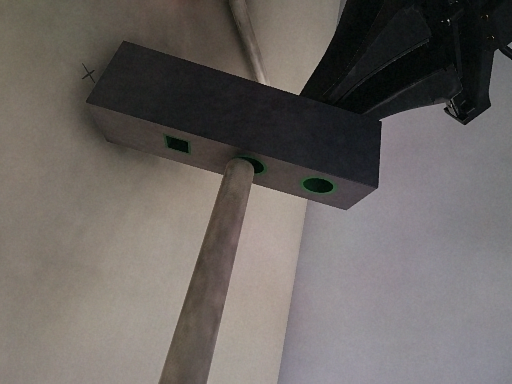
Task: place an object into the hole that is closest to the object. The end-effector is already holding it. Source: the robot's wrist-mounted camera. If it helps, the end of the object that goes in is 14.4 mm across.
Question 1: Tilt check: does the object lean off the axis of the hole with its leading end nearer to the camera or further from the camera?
further
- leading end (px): [241, 166]
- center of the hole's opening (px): [249, 165]
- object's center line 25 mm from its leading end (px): [230, 205]
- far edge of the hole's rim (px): [246, 172]
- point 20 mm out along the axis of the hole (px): [239, 200]
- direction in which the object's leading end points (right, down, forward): [0.16, -0.77, 0.62]
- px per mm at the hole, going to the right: 2.0
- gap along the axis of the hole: 1.3 mm
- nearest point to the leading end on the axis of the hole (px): [248, 167]
